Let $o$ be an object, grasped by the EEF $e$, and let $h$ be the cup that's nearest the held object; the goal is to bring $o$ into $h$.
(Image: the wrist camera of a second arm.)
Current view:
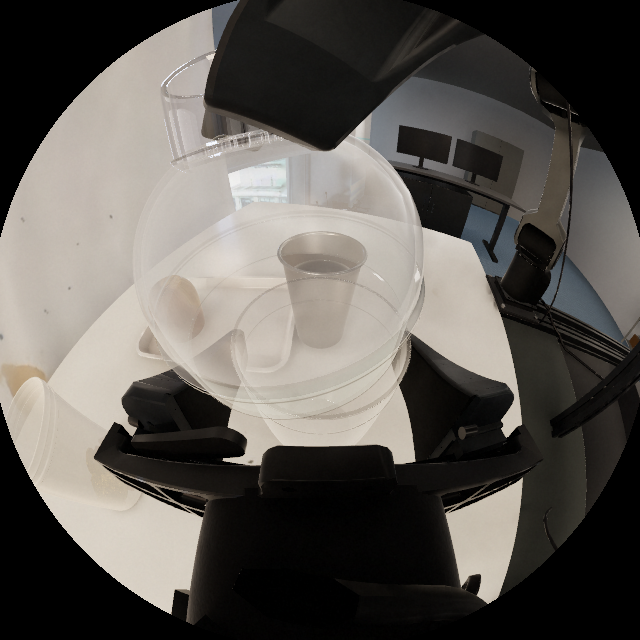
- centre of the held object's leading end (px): [289, 309]
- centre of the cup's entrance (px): [321, 330]
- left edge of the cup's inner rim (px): [235, 333]
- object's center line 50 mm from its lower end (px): [261, 166]
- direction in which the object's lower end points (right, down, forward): [0.07, 0.68, 0.73]
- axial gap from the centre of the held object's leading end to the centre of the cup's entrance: 23.1 mm
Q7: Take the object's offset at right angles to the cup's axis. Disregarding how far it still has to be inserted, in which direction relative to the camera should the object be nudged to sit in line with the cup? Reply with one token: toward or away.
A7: away
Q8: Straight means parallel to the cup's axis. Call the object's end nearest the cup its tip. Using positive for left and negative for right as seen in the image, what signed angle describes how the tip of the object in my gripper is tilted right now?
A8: -5°
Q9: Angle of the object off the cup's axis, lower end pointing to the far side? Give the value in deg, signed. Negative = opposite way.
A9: 1
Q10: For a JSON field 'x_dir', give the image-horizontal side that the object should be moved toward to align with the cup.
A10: right
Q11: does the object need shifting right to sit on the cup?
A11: yes
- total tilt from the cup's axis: 5°
